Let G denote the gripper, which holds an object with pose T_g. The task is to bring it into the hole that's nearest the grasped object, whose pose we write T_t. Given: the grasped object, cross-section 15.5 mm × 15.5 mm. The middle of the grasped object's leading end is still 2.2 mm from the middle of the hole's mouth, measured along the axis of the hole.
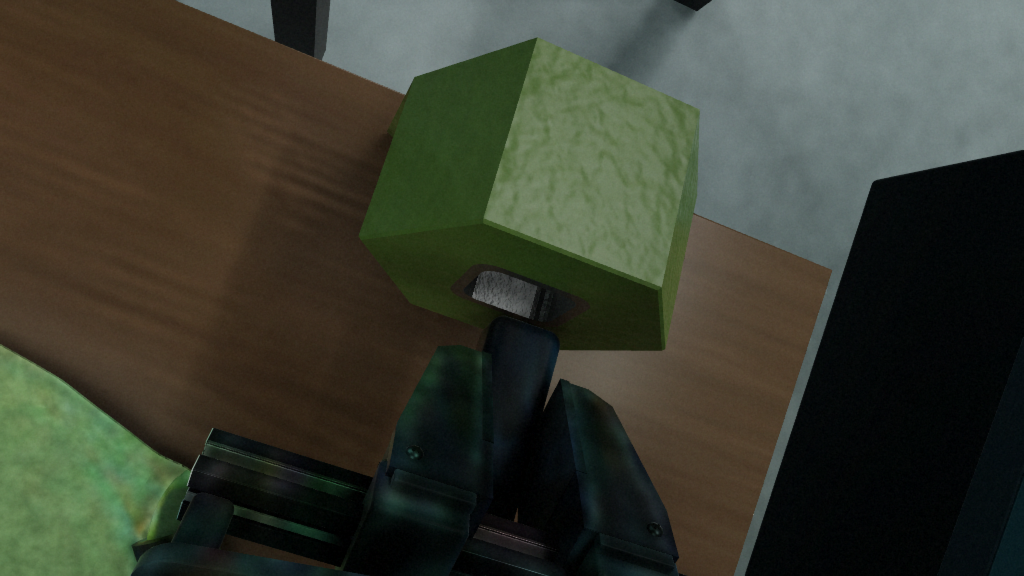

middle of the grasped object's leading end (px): (522,329)
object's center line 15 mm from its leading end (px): (503,395)
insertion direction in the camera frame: [0.25, -0.91, 0.33]
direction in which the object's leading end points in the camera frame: [0.26, -0.91, 0.33]
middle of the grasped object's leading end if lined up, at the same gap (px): (515,307)
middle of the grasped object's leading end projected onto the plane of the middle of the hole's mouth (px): (524,319)
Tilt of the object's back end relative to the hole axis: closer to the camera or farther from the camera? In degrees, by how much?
0°
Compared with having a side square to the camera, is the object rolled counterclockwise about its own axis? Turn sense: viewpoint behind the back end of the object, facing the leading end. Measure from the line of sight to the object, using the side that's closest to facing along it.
no
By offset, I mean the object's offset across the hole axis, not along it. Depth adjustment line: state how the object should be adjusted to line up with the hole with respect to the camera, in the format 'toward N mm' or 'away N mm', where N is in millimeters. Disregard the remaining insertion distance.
toward 13 mm
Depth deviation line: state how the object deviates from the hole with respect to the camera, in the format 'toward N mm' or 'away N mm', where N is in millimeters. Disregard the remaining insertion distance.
away 13 mm
